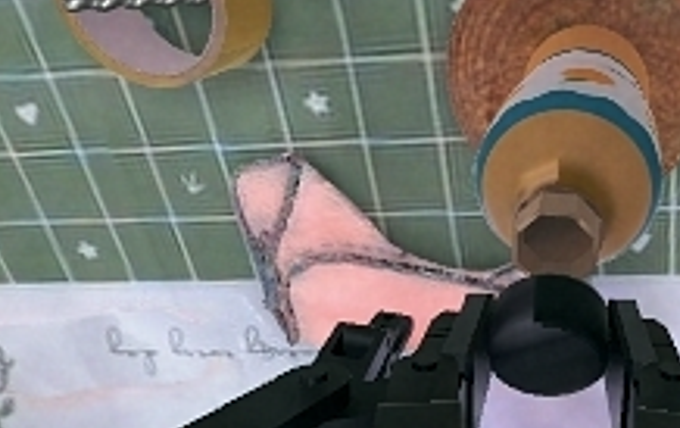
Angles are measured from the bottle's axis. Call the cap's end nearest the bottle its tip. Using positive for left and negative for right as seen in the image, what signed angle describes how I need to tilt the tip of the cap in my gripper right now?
-7°

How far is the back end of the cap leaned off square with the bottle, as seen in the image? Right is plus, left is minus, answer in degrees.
7°

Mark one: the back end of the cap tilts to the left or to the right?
right

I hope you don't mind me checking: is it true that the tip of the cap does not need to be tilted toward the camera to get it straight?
Yes

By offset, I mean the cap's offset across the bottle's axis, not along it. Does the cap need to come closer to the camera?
Yes.
